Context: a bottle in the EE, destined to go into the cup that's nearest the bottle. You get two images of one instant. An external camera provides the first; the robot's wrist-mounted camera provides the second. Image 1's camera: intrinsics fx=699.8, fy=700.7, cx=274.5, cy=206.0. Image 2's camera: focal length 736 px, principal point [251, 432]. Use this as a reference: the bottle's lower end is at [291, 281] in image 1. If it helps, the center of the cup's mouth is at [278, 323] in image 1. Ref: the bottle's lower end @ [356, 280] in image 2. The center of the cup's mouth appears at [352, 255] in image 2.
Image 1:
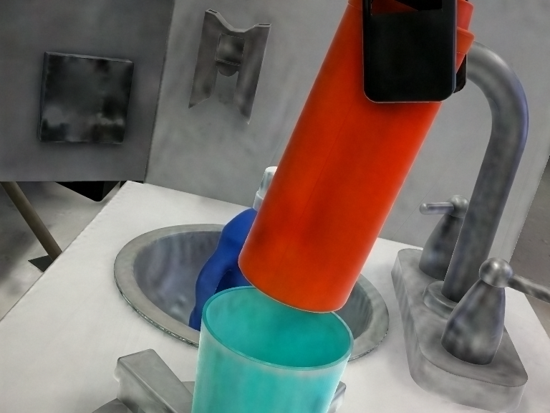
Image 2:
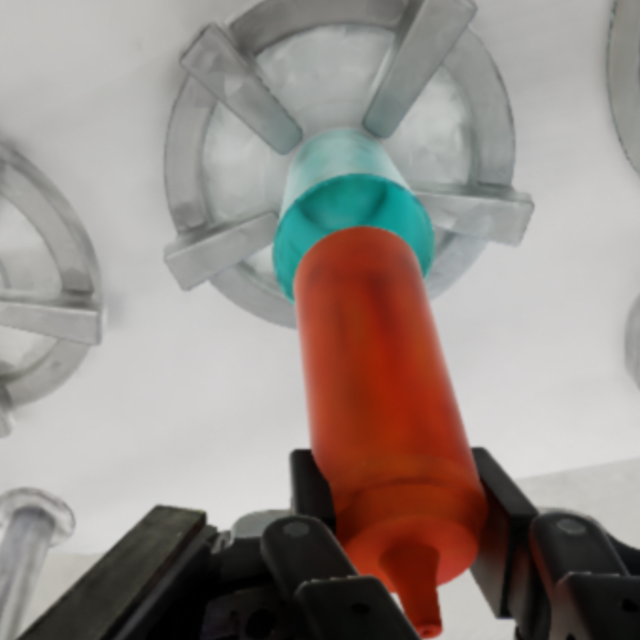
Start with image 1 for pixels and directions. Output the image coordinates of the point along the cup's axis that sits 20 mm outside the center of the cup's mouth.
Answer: [292, 267]
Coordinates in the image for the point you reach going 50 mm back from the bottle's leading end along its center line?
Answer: [354, 133]
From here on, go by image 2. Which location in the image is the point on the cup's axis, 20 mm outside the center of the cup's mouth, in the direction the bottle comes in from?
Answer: [357, 285]
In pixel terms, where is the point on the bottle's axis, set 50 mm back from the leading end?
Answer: [379, 399]
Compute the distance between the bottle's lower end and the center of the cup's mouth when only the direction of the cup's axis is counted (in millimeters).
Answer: 15.7 mm
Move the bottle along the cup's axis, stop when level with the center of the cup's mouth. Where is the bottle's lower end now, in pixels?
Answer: [352, 257]
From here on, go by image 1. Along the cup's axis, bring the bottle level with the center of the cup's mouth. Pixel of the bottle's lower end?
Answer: [280, 324]
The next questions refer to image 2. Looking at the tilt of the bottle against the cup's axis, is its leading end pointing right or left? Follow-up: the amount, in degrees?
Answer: left, 1°
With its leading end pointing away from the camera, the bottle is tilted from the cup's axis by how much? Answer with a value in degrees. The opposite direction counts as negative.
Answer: -8
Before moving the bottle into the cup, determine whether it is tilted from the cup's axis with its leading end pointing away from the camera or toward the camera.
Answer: toward
